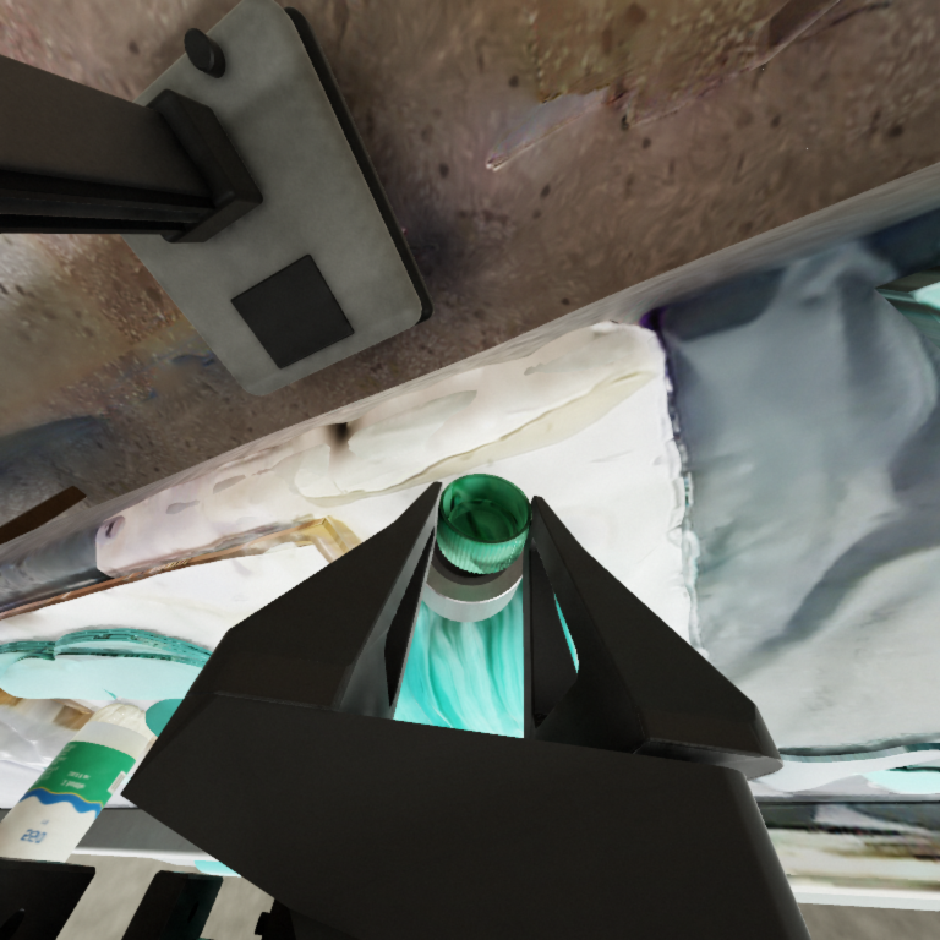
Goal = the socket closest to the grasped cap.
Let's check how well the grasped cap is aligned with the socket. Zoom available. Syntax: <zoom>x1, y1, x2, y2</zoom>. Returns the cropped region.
<zoom>330, 420, 600, 690</zoom>
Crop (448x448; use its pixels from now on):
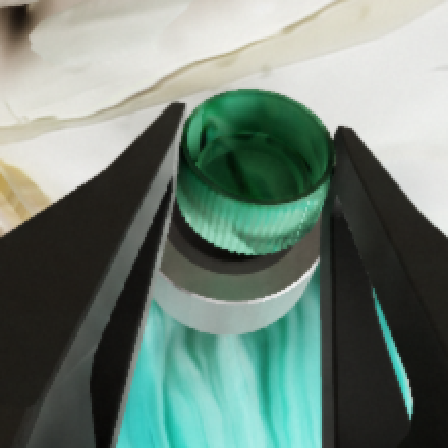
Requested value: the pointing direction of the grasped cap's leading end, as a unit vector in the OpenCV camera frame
[-0.11, 0.74, 0.67]
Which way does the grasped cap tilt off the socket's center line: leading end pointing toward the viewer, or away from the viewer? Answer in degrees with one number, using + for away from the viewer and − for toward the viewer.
-9
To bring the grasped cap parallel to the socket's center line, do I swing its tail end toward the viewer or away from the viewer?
Toward
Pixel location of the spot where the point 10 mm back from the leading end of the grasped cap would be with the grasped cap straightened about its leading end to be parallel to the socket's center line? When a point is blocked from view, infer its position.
[252, 169]
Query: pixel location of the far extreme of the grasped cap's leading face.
[257, 140]
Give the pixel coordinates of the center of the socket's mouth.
[232, 202]
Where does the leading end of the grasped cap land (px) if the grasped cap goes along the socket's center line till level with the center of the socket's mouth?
[237, 245]
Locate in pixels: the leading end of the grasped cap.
[248, 193]
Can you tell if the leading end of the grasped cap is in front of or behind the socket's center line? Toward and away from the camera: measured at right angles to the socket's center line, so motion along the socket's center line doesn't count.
In front
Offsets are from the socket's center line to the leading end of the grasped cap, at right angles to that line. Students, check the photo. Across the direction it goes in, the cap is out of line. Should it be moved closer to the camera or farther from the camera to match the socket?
Farther
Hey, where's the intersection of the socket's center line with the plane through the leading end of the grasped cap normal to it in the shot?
[242, 145]
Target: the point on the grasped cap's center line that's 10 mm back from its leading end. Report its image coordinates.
[254, 163]
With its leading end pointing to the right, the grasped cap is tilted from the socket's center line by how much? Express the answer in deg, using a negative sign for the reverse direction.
0
